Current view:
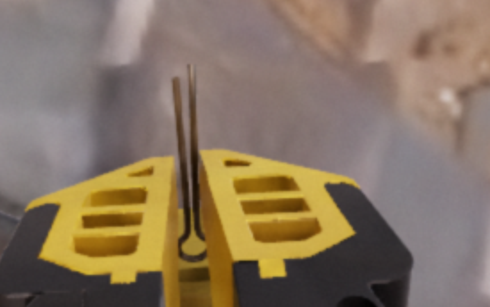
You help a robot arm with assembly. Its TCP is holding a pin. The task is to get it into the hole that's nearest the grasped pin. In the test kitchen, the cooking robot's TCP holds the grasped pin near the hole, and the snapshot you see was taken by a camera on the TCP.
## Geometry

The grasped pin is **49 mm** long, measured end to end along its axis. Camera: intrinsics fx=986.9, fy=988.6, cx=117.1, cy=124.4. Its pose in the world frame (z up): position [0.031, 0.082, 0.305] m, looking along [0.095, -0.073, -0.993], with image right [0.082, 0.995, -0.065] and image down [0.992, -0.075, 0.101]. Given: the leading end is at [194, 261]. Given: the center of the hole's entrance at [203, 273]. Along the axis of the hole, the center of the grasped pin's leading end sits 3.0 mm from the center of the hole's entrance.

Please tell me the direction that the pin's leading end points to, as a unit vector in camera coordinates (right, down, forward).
[0.09, 0.84, 0.54]
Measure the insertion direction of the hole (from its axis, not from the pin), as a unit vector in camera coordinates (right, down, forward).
[0.08, 0.91, 0.40]
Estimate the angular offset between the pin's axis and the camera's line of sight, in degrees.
49
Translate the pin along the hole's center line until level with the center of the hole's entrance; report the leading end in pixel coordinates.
[195, 273]
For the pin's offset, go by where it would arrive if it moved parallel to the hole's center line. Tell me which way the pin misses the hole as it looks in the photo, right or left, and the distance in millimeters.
Left, 2 millimeters
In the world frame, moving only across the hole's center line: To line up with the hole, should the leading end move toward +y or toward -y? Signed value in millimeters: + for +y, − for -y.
+2
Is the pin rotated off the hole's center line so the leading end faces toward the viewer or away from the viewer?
Away
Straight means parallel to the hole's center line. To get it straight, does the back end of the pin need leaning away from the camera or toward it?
Away from the camera
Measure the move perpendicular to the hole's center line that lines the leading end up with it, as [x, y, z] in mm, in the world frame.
[0.2, 1.7, 0.4]
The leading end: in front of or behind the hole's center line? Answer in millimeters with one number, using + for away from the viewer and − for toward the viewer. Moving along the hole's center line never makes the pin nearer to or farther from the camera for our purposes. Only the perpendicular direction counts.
0
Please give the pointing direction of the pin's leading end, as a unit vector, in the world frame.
[0.89, -0.01, -0.45]
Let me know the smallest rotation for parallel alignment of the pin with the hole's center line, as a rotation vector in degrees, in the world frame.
[0, -9, 0]
